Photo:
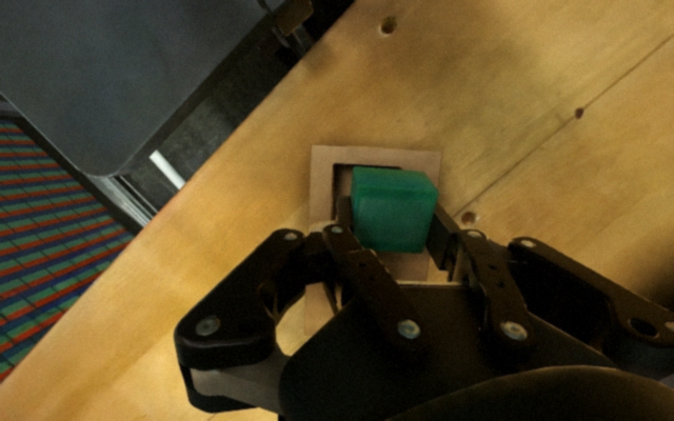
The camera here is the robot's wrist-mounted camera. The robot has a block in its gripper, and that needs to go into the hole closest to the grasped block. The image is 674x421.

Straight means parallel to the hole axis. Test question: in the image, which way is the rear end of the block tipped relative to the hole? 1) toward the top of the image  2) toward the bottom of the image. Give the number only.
2
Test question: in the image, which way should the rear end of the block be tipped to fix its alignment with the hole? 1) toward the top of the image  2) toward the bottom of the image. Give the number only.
1
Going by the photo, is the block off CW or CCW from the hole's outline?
It's off 2° CW.
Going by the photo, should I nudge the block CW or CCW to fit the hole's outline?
Nudge it 2° CCW.
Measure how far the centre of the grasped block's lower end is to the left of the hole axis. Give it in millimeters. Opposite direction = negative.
-10.3
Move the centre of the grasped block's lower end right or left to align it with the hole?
Left
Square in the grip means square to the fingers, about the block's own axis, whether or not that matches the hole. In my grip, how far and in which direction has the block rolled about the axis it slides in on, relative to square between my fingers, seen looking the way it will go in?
2° clockwise
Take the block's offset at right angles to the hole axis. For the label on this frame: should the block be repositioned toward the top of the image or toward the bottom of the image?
Bottom
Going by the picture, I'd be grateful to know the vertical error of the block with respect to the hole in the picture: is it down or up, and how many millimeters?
Up, 1.1 mm
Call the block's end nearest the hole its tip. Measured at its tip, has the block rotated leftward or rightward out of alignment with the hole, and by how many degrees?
Leftward, 5°
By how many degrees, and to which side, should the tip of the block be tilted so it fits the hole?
5° to the right
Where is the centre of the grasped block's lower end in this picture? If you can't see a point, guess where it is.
[383, 198]
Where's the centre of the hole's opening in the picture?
[365, 197]
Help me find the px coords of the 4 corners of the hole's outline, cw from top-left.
[332, 162], [402, 167], [396, 230], [329, 226]
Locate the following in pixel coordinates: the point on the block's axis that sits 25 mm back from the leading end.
[392, 220]
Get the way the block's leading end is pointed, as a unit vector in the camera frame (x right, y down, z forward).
[-0.03, -0.47, 0.88]
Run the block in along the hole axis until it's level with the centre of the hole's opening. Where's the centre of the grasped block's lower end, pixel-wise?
[382, 195]
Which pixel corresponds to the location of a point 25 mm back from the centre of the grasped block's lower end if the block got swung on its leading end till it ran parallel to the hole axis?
[388, 207]
